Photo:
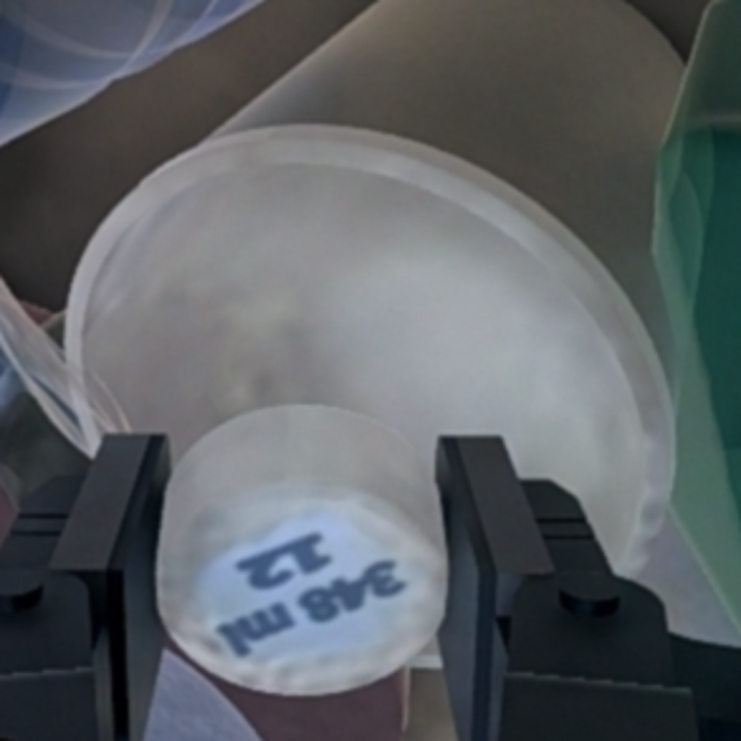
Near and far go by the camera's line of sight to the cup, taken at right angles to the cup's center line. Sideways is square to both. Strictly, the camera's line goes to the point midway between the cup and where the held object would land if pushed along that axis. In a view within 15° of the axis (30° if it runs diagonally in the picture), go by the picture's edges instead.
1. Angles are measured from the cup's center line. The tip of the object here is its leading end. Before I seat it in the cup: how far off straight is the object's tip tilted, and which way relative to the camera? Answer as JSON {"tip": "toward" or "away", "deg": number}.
{"tip": "away", "deg": 9}

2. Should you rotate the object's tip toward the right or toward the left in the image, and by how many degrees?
Toward the right, 19°

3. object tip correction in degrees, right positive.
19
